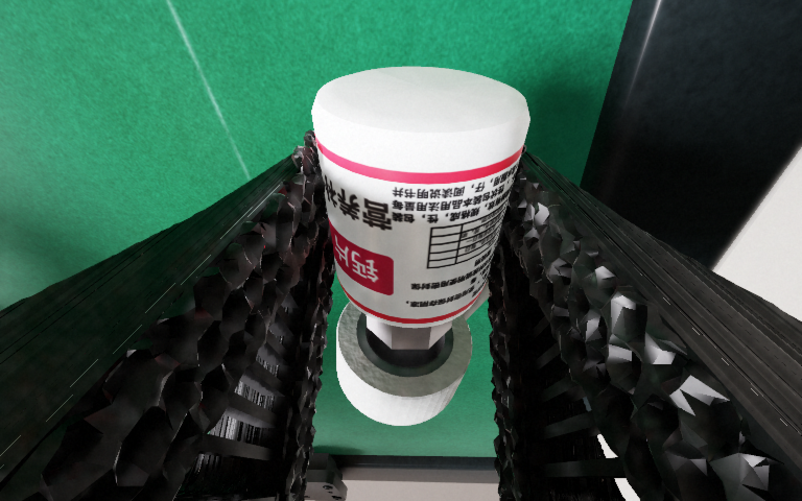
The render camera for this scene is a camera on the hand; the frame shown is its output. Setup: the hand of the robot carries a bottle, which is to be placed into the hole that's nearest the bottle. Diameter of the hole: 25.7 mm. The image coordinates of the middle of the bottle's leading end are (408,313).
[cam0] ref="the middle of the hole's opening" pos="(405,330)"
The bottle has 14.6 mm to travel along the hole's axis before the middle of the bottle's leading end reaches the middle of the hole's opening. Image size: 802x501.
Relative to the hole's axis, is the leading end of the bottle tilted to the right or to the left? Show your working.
Leading end at (408,313)
50 mm back along its center line: (418,141)
If it were straight, that would be at (447,144)
The difference has a component of 28.6 px to the left
At about 5.49 px/mm, that's 28.6 / 5.49 = 5.2 mm
Its tail end leans asin(5.2 / 50) = 6° that way, so its leading end points to the right
Final answer: Right

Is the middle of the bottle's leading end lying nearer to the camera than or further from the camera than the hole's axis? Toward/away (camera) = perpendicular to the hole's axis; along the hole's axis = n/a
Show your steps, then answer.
Leading end at (408,313), hole at (405,330)
Gap along the axis ≈ 14.6 mm
Pushed straight in, it lands at (402,342)
Its miss has a component of 12.3 px nearer to the camera
Scale that way ≈ 2.68 px/mm
Offset = 12.3 / 2.68 = 4.6 mm
Final answer: Nearer

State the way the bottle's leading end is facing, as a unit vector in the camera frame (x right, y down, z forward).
[-0.02, 0.75, 0.66]

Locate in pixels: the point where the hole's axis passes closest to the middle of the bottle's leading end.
(412,301)
